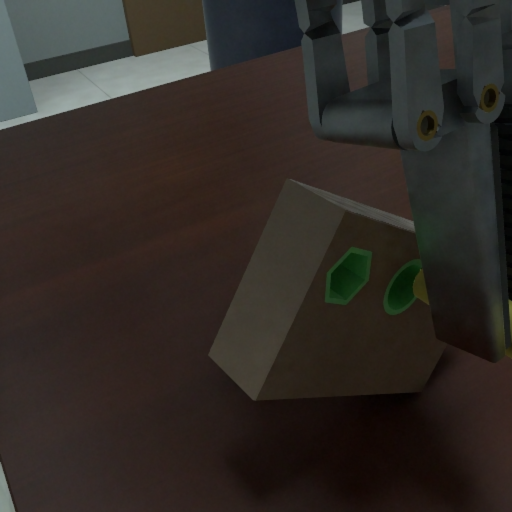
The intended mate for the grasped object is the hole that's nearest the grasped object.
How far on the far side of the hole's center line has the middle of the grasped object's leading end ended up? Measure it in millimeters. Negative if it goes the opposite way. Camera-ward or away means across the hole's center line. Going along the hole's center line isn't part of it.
-6.8
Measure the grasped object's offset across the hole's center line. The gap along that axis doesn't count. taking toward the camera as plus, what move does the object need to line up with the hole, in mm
-6.8 mm
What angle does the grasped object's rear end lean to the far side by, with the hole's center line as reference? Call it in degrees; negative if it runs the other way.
0
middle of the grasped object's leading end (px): (423, 275)
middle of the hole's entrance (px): (405, 287)
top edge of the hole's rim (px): (419, 265)
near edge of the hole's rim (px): (394, 280)
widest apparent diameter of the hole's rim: 51 px
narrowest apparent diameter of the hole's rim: 26 px
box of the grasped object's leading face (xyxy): [409, 257, 437, 292]
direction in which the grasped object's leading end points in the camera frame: [-0.58, -0.45, 0.68]
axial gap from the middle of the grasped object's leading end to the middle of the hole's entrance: 6.9 mm
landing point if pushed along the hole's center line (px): (406, 266)
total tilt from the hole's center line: 1 degree
